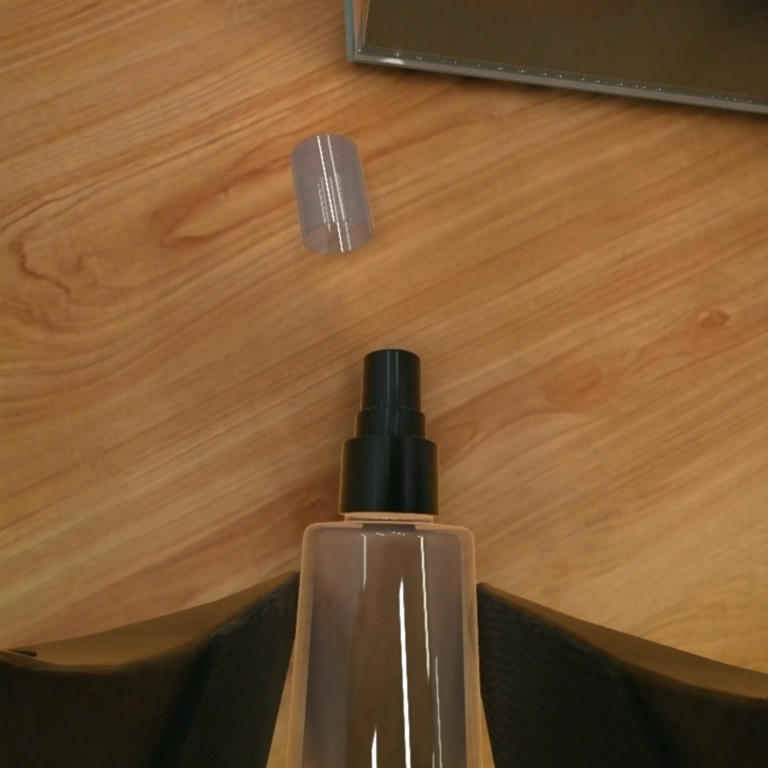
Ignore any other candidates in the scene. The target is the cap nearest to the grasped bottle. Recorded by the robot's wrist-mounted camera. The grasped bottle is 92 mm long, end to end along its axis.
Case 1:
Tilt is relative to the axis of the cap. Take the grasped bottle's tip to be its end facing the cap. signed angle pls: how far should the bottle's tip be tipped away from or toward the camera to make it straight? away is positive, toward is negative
-13°
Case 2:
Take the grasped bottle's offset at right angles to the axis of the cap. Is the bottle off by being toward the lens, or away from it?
Toward the lens, 3.3 mm.
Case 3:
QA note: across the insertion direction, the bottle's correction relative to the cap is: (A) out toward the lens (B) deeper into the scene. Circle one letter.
B
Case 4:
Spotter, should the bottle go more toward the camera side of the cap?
No
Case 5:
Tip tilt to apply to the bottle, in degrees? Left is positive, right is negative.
+11°
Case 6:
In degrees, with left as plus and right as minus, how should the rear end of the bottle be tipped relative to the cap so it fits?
-11°
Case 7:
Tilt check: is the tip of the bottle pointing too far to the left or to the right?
right
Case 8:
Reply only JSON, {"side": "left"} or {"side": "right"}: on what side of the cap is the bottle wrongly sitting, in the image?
{"side": "right"}
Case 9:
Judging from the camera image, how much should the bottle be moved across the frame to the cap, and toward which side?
8.0 mm toward the left
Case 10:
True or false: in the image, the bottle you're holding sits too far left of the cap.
False
